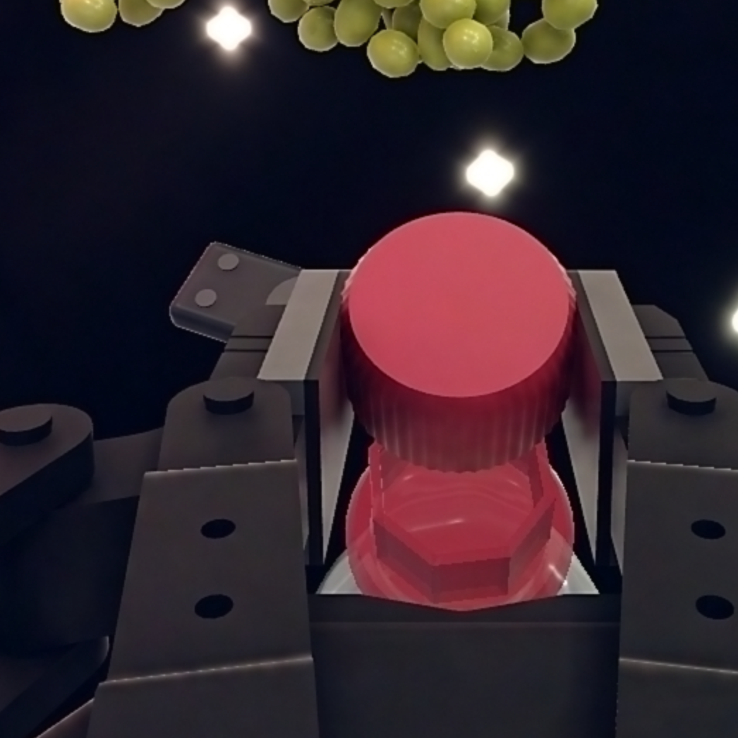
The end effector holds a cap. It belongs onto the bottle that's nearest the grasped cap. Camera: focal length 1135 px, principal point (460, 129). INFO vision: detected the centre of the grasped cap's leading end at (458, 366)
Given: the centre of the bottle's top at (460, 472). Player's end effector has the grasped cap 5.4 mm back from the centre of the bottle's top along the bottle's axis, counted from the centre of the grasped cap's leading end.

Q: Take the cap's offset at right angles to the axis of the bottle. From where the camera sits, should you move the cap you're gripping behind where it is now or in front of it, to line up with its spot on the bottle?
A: In front
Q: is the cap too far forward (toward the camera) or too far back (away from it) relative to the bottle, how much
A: too far back, 12.5 mm
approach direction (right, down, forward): [0.00, 0.68, 0.73]
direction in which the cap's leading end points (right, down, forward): [0.00, 0.67, 0.74]
